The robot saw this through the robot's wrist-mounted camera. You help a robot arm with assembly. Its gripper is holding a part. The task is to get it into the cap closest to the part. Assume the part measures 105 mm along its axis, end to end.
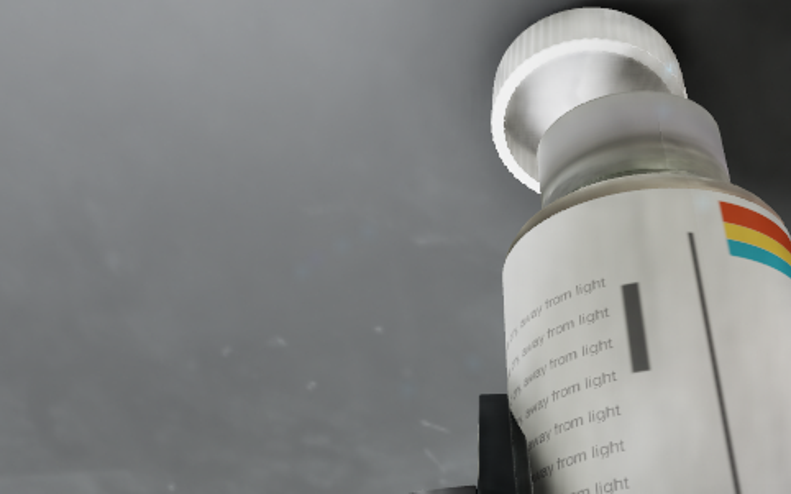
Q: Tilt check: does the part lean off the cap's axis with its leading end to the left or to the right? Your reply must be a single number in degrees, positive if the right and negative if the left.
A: -1
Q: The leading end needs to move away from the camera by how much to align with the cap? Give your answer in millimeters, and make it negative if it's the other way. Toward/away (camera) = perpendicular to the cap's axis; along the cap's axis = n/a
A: 0.3
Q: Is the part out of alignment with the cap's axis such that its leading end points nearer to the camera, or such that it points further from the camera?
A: Nearer
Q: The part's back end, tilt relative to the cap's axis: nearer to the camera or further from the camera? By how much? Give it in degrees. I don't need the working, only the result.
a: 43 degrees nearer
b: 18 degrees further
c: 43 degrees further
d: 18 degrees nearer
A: b
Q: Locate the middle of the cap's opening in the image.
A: (589, 126)
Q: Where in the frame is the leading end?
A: (628, 150)
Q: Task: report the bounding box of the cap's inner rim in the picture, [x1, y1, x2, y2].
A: [503, 50, 677, 195]
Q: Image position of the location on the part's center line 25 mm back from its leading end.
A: (644, 262)
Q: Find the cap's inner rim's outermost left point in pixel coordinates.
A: (503, 135)
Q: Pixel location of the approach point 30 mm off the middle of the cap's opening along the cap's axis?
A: (596, 219)
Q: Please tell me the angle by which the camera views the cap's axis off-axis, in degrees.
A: 33
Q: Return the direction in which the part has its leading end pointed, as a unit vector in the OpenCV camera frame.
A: [-0.02, -0.80, 0.60]
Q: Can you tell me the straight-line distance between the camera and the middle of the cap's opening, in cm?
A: 20.1 cm
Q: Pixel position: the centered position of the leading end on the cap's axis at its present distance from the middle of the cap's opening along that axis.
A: (591, 156)
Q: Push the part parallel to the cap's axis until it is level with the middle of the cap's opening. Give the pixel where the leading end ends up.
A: (624, 121)
